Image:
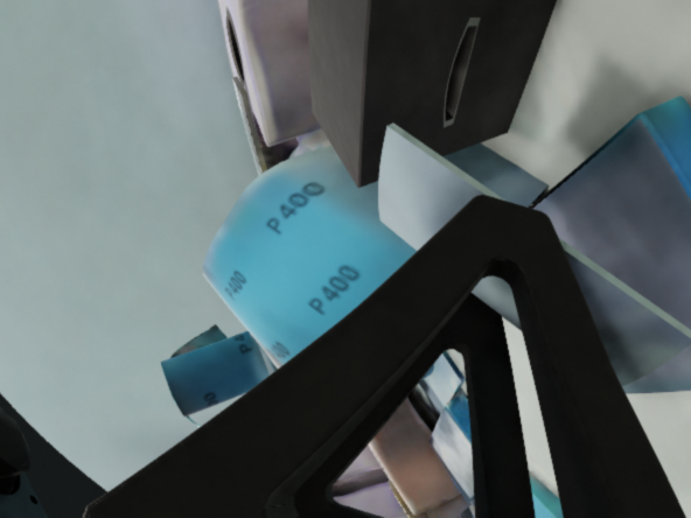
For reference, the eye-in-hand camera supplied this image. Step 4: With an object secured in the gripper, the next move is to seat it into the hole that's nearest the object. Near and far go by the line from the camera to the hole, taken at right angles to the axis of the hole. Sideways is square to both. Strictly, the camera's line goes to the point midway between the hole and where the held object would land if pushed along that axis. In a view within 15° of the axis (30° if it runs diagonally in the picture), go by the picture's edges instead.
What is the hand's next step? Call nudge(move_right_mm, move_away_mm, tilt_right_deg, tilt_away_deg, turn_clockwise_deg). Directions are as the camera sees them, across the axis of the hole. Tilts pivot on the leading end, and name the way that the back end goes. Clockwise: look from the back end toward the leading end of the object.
nudge(32.8, 17.0, -15, -9, 0)
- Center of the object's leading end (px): (383, 178)
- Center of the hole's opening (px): (457, 77)
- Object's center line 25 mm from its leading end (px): (465, 239)
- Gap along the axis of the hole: 22 mm
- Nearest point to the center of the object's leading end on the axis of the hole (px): (502, 123)
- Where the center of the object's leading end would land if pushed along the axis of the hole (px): (345, 122)
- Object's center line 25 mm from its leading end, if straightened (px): (439, 259)
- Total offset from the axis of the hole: 37 mm
